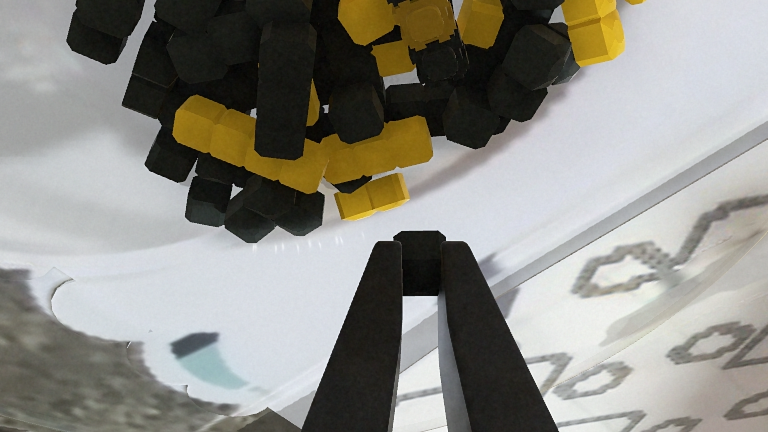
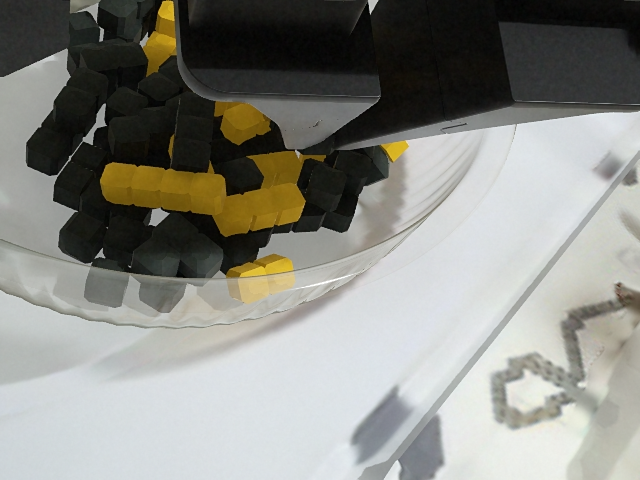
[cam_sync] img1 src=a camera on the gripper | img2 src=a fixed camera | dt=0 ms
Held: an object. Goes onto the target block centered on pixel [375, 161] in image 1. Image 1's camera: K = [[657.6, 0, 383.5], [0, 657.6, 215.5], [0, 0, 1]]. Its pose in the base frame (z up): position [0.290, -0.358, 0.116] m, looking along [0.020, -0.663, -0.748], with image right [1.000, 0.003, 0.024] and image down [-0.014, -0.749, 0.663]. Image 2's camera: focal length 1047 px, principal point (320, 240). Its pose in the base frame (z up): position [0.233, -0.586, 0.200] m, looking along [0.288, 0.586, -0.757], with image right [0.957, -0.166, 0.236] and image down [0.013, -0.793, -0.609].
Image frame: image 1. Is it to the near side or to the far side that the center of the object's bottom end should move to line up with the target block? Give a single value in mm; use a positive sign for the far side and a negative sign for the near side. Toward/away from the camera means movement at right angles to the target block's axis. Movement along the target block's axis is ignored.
-2
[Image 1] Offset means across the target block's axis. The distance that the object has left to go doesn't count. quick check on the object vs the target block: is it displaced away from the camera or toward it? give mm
away from the camera, 2 mm
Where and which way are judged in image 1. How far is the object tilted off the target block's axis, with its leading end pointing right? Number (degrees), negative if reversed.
+2
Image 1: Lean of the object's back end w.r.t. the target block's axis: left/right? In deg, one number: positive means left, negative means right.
+2
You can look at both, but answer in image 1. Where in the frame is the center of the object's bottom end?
(419, 249)
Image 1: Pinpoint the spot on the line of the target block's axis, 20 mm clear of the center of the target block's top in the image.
(377, 234)
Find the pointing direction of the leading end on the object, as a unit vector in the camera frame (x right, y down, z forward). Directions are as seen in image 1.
[0.00, -0.67, 0.74]
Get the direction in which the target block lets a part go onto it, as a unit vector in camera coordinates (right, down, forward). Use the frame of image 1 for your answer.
[-0.02, -0.66, 0.75]
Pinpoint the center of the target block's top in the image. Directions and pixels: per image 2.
(262, 199)
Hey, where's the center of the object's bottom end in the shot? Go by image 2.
(312, 140)
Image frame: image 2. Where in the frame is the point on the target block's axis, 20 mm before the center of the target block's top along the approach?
(280, 141)
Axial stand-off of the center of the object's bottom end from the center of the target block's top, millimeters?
22 mm
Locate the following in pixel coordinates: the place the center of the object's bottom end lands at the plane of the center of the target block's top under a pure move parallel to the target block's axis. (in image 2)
(291, 204)
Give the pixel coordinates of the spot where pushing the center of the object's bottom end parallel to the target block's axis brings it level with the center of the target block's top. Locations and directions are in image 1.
(411, 167)
